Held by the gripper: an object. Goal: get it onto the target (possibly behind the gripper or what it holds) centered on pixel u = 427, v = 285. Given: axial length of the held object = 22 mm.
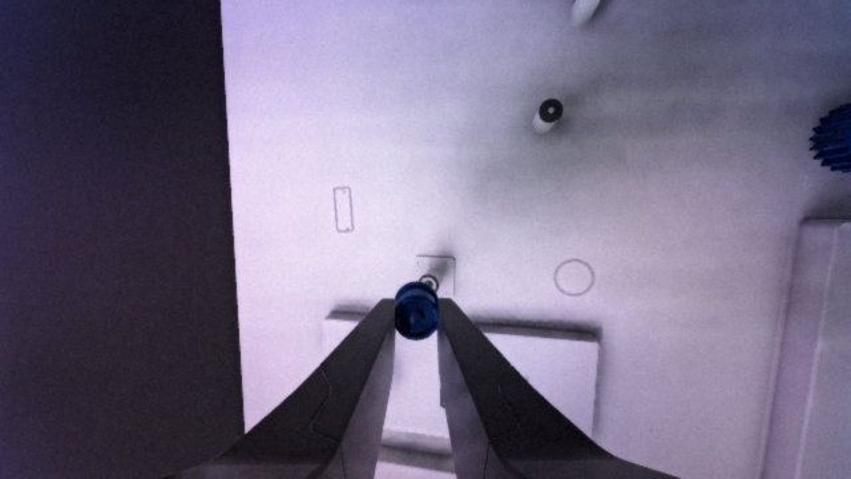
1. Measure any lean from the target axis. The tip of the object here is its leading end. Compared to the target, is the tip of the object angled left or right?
Left.
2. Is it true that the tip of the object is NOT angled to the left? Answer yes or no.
no
